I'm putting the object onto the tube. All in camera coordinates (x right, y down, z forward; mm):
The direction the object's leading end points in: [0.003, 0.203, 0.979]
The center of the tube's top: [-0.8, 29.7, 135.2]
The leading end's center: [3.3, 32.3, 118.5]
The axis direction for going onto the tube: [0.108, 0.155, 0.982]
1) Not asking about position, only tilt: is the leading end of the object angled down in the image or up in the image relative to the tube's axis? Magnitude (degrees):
down, 3 degrees
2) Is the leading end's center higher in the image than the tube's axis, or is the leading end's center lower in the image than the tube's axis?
lower
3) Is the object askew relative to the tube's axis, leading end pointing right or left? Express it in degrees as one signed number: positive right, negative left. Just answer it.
-6
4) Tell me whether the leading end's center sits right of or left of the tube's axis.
right
